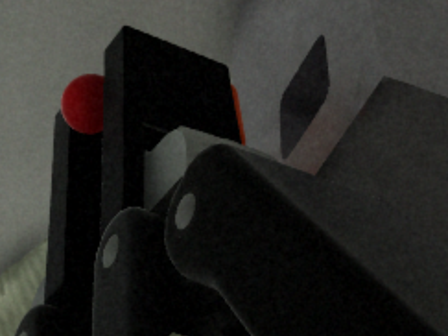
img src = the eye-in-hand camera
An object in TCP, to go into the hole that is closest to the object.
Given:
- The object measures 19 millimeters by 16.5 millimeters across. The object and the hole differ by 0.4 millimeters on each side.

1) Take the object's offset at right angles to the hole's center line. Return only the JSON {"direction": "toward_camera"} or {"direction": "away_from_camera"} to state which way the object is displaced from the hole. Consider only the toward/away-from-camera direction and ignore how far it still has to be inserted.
{"direction": "away_from_camera"}
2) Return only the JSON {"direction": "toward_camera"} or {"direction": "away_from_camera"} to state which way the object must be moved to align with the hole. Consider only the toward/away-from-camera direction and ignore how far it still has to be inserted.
{"direction": "toward_camera"}
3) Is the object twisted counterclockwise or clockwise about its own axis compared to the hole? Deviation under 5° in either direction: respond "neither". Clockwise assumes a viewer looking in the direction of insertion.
neither
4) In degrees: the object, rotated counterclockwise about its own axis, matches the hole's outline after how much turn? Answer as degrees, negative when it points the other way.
0
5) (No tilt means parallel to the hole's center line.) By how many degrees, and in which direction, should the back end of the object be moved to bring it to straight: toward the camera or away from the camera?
14°, away from the camera
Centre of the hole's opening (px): (303, 96)
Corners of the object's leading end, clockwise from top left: (241, 83), (253, 150), (196, 211), (189, 142)
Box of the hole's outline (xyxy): [279, 27, 330, 167]
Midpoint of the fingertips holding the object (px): (145, 91)
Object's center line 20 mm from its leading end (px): (121, 113)
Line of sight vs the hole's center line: 71°
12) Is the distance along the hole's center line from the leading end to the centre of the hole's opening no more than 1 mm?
No
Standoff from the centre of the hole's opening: 11.7 mm
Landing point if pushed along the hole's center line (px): (278, 165)
